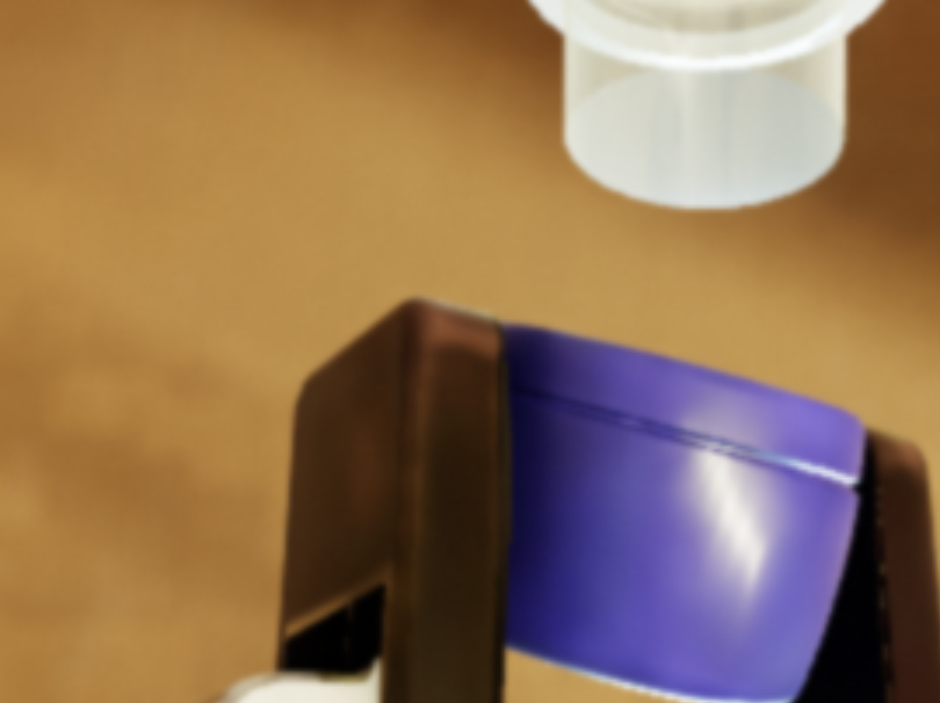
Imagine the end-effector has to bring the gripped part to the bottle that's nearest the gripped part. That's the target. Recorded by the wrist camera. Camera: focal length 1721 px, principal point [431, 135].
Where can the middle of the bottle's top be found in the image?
[702, 142]
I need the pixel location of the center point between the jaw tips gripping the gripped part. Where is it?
[622, 399]
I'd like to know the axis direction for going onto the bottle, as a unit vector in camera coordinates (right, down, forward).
[0.09, -0.85, 0.52]
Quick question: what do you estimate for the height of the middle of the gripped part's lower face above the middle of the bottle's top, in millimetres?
21
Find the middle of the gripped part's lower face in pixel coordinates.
[671, 370]
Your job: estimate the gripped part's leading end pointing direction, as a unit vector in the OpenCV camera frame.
[0.26, -0.95, 0.15]
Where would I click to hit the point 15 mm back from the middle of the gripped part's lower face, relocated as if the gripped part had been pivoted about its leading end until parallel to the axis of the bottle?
[668, 561]
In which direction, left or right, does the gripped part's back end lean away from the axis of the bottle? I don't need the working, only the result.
left
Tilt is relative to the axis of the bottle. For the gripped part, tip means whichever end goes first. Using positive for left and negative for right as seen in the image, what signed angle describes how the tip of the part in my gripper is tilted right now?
-13°
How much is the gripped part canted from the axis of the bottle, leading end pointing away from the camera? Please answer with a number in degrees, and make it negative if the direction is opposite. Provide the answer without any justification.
-20
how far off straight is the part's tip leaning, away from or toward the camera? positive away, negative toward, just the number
-20°
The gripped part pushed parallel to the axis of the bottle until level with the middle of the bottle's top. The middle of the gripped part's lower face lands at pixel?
[674, 141]
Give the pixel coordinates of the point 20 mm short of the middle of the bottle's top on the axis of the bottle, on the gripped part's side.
[700, 364]
